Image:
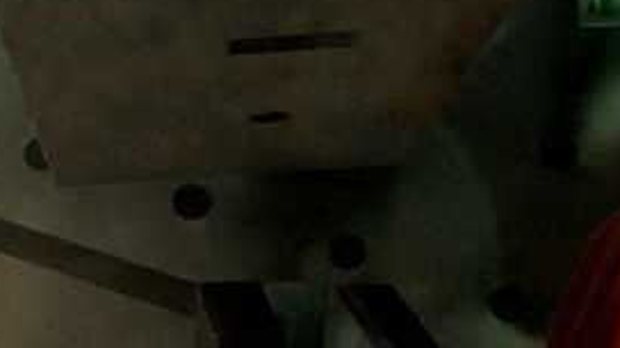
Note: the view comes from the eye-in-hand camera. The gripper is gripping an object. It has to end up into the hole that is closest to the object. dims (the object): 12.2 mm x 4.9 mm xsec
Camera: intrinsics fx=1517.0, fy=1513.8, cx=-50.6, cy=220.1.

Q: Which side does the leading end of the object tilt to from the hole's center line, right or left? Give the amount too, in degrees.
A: 0°
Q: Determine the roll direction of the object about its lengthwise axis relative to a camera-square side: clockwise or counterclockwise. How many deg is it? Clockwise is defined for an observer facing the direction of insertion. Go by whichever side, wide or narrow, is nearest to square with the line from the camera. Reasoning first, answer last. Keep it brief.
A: Across its leading end, its midline runs from (233, 286) to (323, 285)
Square to the camera, that would run from (232, 288) to (325, 283)
So it's rolled about 16° clockwise
=> 16° clockwise
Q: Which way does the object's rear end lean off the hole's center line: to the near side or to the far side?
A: Near side
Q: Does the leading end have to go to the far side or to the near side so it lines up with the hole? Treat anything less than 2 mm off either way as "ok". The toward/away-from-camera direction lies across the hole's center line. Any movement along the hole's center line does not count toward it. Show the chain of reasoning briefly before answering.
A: Leading end at (278, 286), hole at (291, 43)
Gap along the axis ≈ 26.7 mm
Pushed straight in, it lands at (261, 63)
Its miss has a component of 17.0 px to the far side
Scale that way ≈ 2.32 px/mm
Offset = 17.0 / 2.32 = 7.3 mm
=> Near side
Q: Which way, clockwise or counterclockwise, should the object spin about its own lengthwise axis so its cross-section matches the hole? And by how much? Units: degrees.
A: 12° counterclockwise
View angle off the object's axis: 80°
